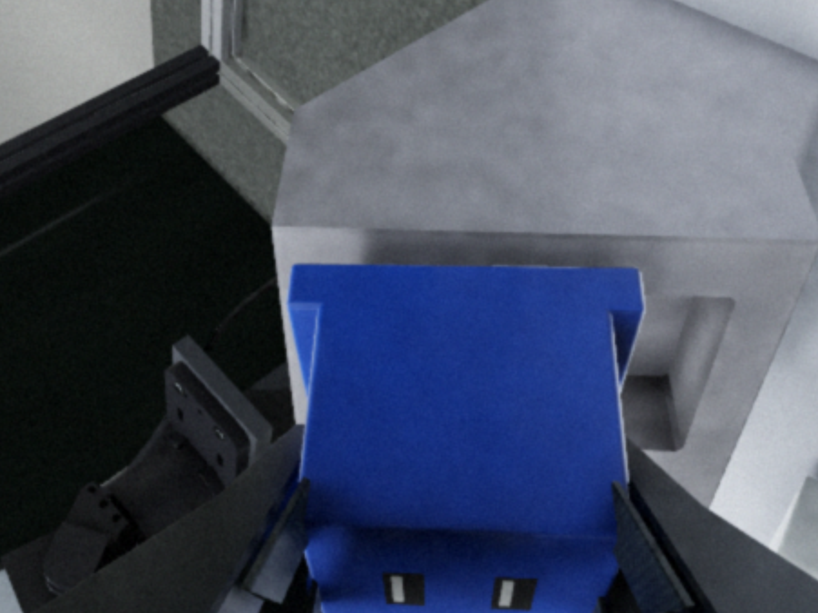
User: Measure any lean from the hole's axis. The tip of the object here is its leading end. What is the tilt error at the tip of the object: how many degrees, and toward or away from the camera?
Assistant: 8° toward the camera
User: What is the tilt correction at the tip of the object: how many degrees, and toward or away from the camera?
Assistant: 8° away from the camera
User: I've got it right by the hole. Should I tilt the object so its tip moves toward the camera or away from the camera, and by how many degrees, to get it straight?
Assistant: Tip away from the camera, 8°
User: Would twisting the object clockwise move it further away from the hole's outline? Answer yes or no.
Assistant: No
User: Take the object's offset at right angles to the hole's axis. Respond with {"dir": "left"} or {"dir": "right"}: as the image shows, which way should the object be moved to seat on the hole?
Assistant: {"dir": "right"}
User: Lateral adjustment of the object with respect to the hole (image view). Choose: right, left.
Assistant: Right
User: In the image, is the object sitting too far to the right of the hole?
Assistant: No
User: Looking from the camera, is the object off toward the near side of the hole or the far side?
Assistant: Near side
